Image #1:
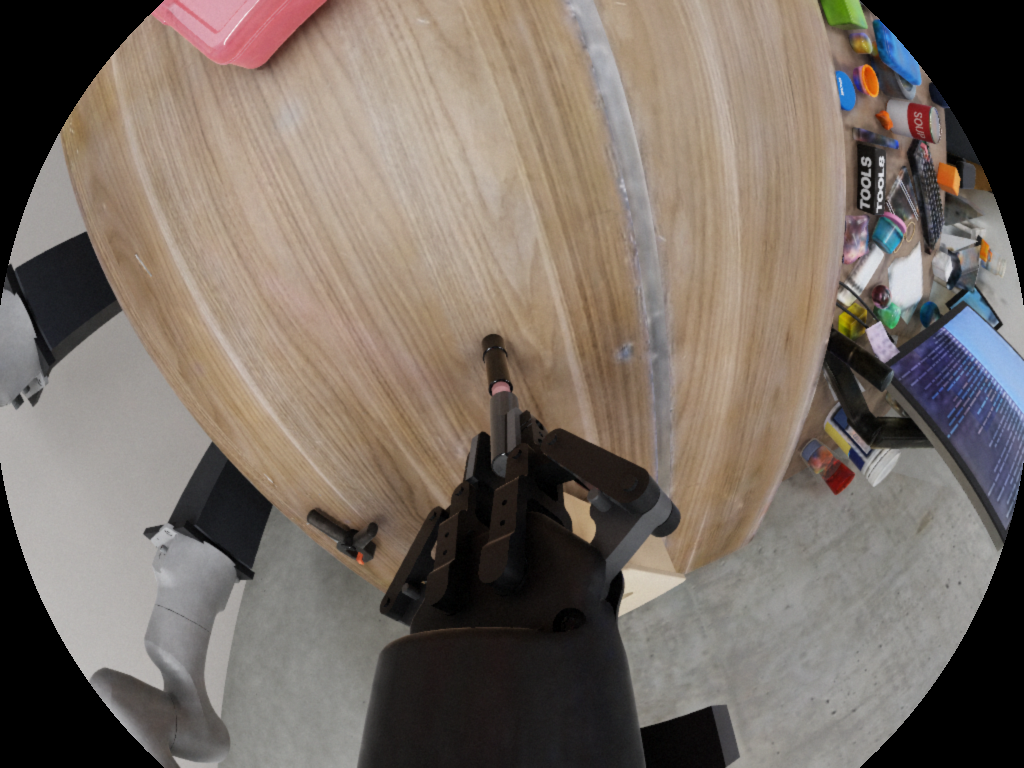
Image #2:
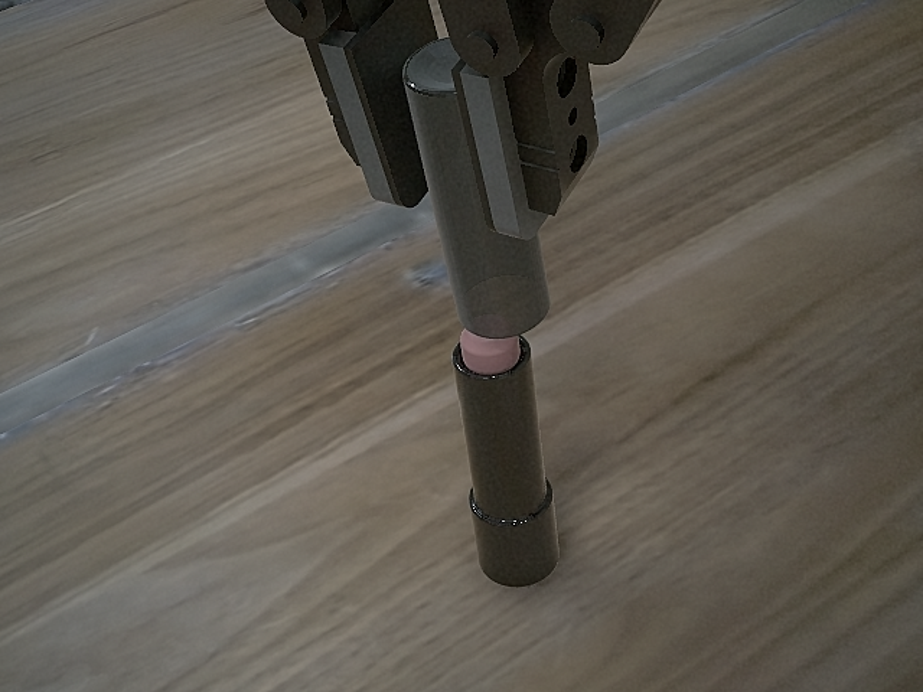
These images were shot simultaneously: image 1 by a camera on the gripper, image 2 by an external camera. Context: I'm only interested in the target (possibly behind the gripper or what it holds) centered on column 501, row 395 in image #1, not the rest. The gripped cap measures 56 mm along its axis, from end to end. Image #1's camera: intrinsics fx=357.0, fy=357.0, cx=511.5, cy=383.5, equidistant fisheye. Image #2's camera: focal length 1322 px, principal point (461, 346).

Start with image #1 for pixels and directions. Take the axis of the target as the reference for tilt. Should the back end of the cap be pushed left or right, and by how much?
Right, 3°
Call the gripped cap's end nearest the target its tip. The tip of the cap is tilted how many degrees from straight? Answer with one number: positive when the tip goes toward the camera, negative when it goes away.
-5°
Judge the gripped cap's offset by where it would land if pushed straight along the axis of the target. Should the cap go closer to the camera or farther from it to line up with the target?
Closer
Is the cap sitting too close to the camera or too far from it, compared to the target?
Too far
